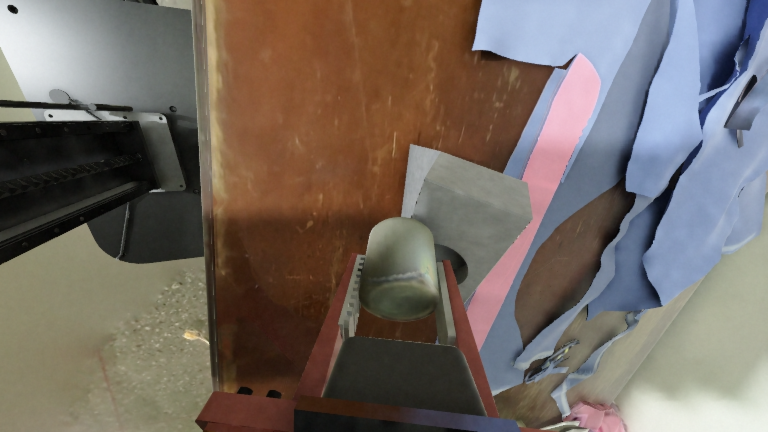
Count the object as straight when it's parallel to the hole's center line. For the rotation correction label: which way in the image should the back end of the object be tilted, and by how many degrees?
Left, 18°
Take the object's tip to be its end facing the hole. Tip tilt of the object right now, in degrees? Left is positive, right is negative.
+18°
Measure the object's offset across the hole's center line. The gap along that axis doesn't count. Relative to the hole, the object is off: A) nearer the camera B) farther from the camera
A
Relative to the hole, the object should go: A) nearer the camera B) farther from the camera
B
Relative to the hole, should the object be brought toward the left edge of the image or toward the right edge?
It should be brought toward the right edge.
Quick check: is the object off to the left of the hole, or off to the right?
It's off to the left.
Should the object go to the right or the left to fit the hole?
It should go to the right.
